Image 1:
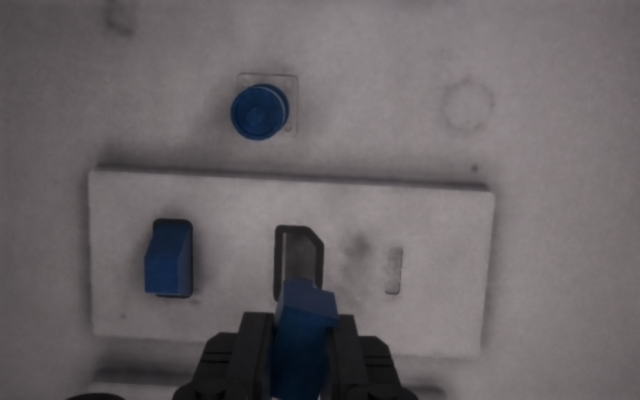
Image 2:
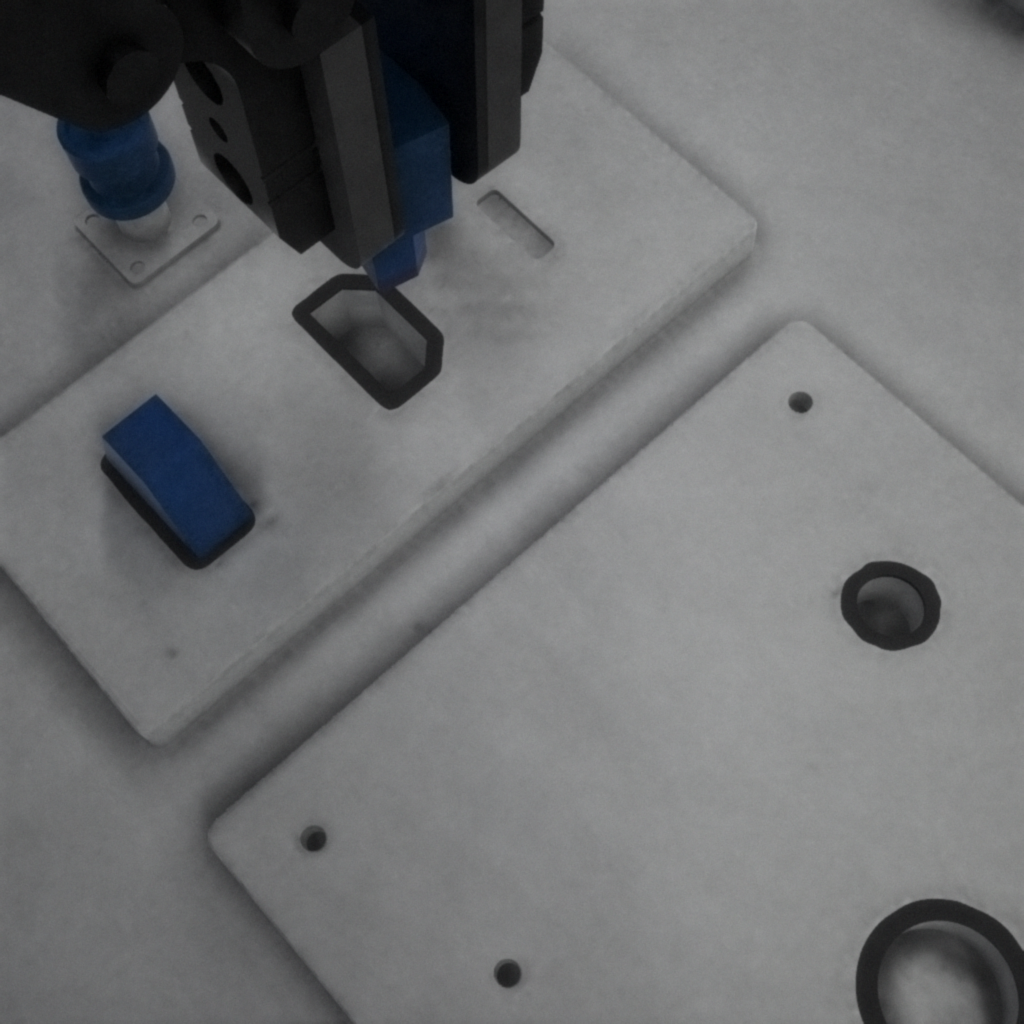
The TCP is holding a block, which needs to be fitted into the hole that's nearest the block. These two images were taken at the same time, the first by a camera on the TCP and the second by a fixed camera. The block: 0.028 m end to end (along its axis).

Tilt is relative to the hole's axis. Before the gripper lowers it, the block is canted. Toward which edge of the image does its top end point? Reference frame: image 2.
Right
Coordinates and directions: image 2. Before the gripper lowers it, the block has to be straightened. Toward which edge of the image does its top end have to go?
Left
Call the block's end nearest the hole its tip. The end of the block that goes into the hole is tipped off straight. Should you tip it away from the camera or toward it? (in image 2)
away
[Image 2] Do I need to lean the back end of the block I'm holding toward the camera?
Yes.
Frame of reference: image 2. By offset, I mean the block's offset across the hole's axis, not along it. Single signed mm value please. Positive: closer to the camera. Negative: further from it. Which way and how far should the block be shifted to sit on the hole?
-2
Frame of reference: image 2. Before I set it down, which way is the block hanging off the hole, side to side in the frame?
Right
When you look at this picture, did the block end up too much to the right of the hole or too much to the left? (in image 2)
right
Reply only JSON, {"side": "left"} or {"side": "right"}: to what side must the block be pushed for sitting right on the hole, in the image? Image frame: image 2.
{"side": "left"}
